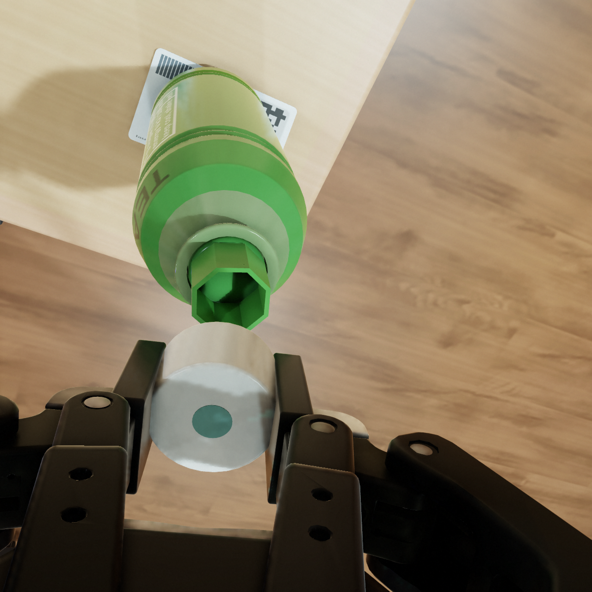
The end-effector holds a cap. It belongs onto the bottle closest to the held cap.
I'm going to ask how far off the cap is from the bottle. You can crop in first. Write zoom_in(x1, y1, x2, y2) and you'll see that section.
zoom_in(90, 230, 320, 460)
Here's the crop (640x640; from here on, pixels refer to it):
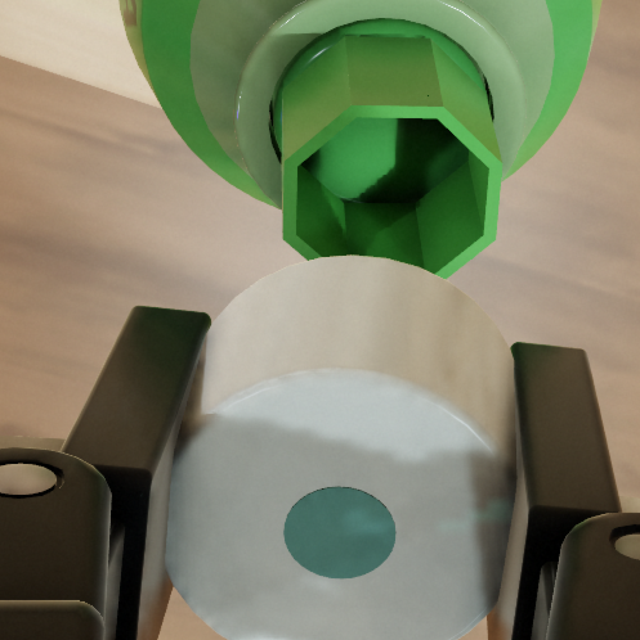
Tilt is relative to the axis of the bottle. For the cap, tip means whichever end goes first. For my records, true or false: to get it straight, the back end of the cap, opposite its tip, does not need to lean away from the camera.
False
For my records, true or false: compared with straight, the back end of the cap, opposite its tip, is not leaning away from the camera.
True
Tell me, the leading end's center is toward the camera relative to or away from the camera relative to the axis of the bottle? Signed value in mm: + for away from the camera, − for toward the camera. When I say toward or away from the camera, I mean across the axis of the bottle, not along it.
+2
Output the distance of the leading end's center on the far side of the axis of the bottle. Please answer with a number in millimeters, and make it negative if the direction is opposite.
+2
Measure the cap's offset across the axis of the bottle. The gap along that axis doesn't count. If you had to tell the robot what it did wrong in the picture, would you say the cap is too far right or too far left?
I'd say it's too far left.
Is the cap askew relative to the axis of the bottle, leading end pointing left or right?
right
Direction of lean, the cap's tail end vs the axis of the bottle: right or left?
left
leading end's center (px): (357, 396)
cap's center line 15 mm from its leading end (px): (345, 492)
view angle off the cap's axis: 32 degrees
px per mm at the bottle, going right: 9.4
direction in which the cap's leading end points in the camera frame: [-0.05, -0.42, 0.91]
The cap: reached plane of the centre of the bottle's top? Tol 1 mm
no
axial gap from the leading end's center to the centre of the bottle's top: 31 mm
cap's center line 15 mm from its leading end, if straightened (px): (365, 504)
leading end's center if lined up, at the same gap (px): (413, 373)
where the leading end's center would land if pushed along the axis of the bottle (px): (344, 222)
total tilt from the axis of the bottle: 8 degrees
